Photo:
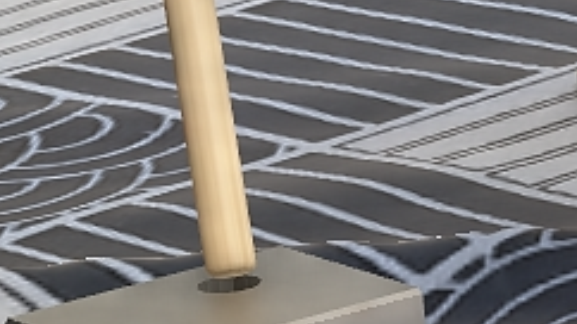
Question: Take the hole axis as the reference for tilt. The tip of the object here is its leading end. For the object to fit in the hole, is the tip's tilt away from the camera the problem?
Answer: No
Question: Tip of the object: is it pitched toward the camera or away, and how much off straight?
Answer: Toward, 26°
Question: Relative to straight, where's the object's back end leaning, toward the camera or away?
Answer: It's leaning away from the camera.
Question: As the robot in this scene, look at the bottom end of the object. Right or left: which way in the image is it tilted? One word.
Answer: right
